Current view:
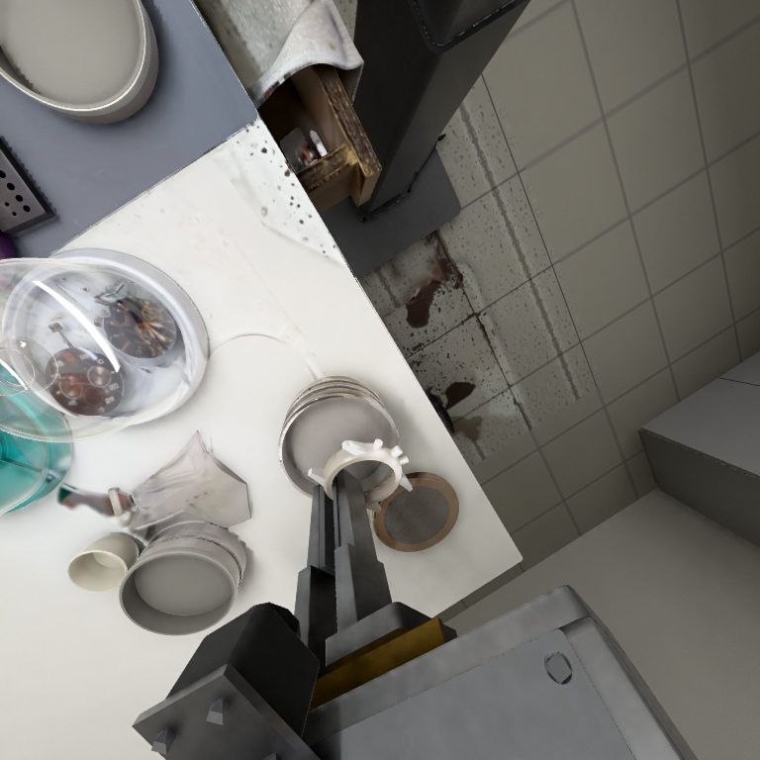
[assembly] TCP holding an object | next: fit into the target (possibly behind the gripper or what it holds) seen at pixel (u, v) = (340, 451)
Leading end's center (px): [361, 469]
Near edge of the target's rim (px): [332, 397]
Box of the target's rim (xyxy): [281, 397, 395, 500]
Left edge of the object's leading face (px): [323, 476]
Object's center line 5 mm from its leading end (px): [363, 476]
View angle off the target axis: 28 degrees
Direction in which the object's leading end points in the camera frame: [-0.19, -0.53, 0.83]
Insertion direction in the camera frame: [-0.16, -0.26, 0.95]
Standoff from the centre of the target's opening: 16 mm
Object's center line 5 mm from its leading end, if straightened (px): [362, 474]
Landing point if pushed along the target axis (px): [358, 454]
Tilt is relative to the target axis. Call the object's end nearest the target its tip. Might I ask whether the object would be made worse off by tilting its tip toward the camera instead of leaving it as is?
Yes
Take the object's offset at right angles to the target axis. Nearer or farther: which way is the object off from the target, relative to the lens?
Farther
